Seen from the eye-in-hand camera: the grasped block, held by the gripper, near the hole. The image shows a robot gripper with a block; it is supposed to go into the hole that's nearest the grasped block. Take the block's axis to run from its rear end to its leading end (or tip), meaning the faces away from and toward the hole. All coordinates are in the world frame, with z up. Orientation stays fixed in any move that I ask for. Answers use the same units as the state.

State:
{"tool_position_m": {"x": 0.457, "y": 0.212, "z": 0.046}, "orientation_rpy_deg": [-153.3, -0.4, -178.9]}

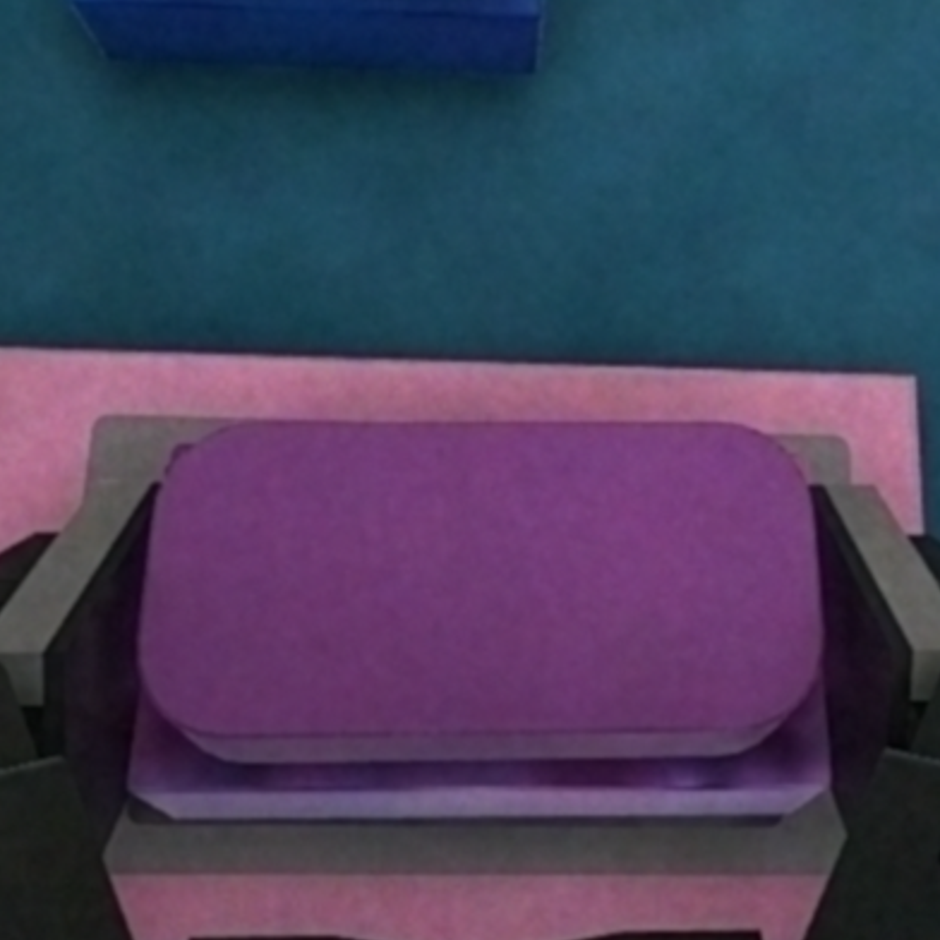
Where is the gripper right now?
{"x": 0.457, "y": 0.212, "z": 0.046}
